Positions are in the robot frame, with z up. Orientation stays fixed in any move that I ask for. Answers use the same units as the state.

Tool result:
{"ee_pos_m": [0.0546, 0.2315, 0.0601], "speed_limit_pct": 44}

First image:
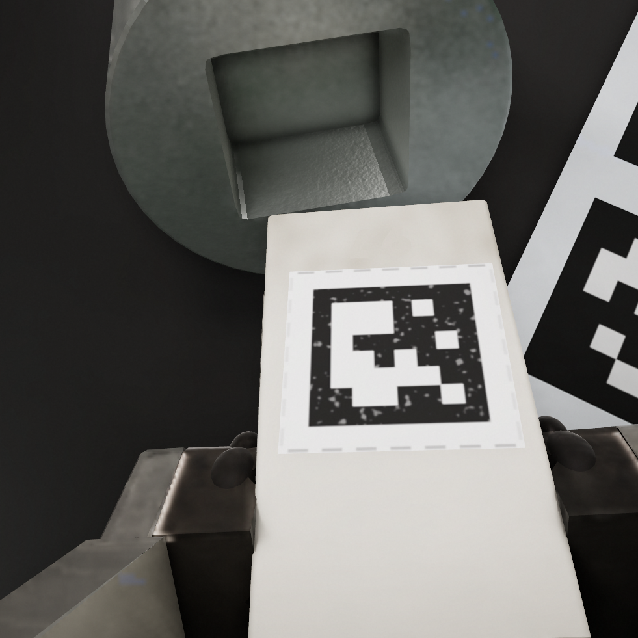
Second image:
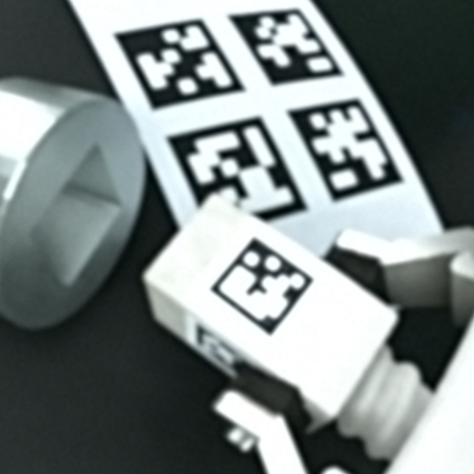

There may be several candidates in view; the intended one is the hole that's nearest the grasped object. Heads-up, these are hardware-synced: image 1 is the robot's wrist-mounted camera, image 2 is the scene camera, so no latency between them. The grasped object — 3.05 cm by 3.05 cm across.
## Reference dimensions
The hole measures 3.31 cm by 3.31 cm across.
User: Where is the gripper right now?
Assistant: [0.0546, 0.2315, 0.0601]
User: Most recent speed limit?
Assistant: 44%
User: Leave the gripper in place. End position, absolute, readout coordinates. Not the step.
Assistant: [0.0546, 0.2315, 0.0601]
